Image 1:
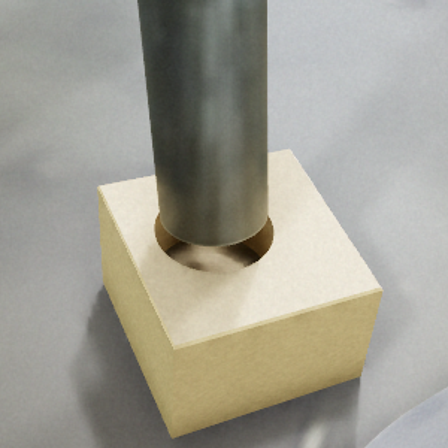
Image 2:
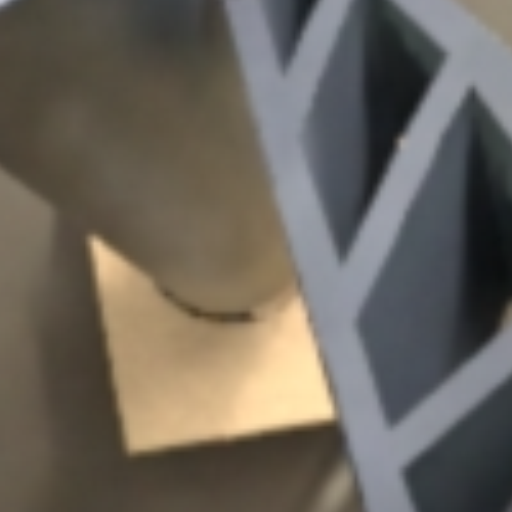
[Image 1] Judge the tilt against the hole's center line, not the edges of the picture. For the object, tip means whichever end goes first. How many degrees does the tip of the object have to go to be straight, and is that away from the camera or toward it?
5°, away from the camera

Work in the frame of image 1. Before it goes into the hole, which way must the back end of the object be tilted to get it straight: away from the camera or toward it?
The back end must be tilted 5° toward the camera.

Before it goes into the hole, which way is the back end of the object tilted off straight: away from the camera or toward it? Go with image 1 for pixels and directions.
The back end is tilted 5° away from the camera.

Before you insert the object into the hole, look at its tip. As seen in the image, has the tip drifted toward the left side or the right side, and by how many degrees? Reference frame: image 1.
The right side, 5 degrees

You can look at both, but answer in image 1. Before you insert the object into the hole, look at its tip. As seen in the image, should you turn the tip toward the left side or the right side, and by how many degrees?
The left side, 5 degrees
